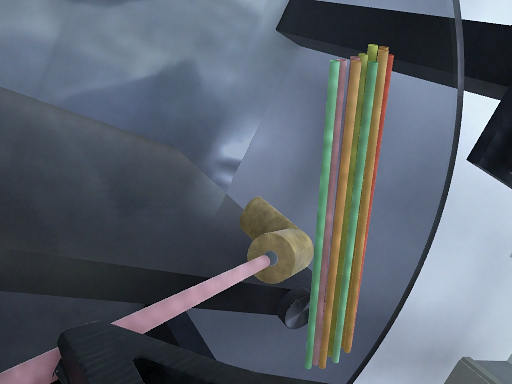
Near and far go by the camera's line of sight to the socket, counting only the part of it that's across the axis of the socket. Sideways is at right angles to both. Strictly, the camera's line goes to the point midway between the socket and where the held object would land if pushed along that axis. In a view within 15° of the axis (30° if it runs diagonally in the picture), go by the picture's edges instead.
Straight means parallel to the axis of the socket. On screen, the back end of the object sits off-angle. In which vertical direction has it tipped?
Down
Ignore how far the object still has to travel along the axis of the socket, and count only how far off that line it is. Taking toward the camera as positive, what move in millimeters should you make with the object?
3 mm
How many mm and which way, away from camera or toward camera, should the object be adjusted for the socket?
3 mm toward the camera.
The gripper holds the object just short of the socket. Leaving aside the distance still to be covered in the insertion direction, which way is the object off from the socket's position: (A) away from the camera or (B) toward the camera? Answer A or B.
A
